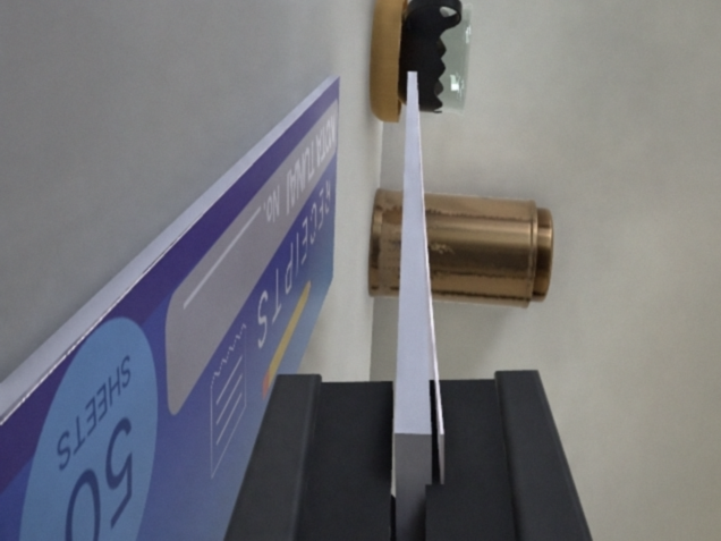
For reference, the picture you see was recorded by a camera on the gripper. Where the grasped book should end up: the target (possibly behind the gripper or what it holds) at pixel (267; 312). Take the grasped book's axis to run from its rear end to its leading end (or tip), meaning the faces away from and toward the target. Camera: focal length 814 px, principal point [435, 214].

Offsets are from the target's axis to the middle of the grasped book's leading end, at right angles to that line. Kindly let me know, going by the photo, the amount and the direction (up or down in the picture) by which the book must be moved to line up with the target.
Down, 6 mm
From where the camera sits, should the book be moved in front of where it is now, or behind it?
behind
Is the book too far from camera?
No
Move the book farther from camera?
Yes
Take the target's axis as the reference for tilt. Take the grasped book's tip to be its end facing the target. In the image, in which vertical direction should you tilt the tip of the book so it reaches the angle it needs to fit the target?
Up
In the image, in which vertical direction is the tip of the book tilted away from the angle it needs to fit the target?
Down
